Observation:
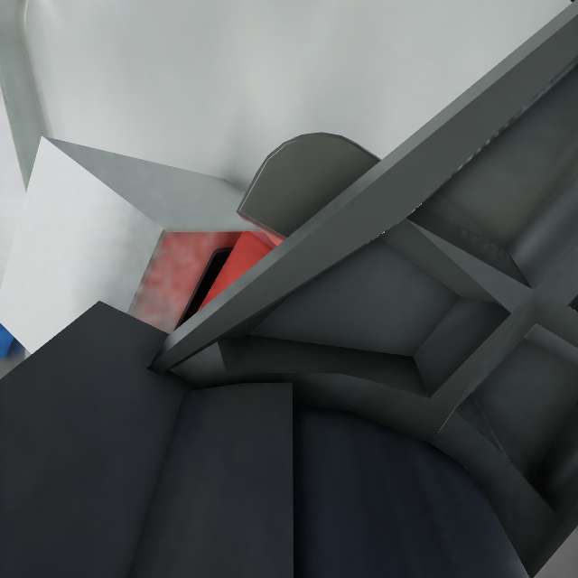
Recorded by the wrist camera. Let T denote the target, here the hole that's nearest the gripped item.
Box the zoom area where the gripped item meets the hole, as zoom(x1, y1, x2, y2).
zoom(80, 120, 350, 390)
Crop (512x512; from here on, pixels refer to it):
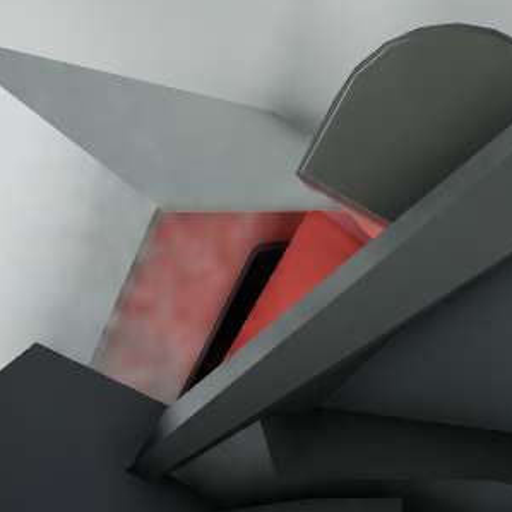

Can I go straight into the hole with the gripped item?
Not yet. Twist the gripped item 2° counterclockwise, as seen from its tail end. Shift the gripped item 9.8 mm down in the image and 4.5 mm farther from the camera. Then push it straight in.

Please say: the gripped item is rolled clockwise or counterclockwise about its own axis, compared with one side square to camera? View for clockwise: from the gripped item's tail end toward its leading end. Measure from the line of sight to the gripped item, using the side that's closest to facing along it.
counterclockwise

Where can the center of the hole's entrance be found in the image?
(273, 323)

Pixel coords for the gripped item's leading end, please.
(308, 287)

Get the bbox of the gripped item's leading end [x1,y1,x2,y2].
[208, 204, 392, 380]

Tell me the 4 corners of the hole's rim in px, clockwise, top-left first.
(257, 251), (359, 241), (285, 374), (171, 421)

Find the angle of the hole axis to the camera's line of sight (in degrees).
68°

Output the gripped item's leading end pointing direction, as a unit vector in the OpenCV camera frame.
[-0.78, -0.59, 0.21]

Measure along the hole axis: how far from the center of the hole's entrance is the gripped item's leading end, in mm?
2.8 mm

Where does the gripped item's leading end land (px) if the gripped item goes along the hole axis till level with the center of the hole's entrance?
(297, 278)

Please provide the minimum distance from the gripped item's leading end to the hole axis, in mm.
10.7 mm
